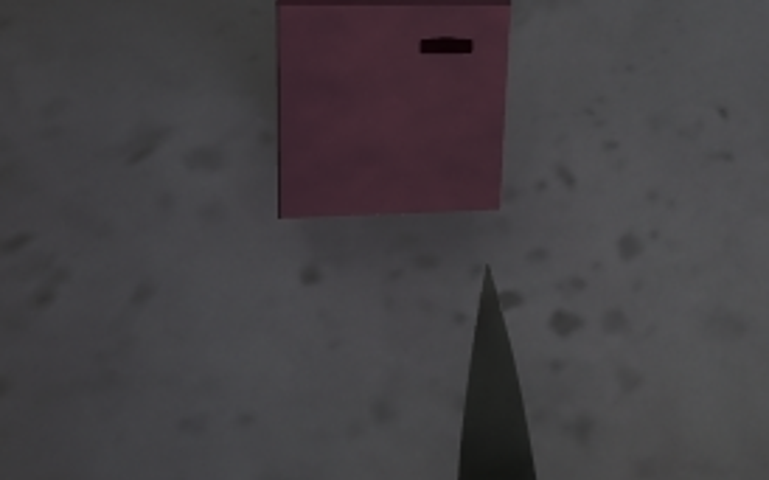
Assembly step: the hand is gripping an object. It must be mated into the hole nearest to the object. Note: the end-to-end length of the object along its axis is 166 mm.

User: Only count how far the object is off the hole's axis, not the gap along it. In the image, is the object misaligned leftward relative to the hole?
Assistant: No

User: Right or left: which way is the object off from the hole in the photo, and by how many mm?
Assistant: Right, 2.9 mm

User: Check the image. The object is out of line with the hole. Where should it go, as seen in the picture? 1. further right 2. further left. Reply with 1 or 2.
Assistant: 2

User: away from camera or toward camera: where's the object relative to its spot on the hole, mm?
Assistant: away from camera, 3.4 mm

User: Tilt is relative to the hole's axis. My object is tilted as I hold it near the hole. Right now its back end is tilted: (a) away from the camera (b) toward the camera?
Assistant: b

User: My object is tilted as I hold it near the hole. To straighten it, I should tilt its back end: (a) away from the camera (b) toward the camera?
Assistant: a
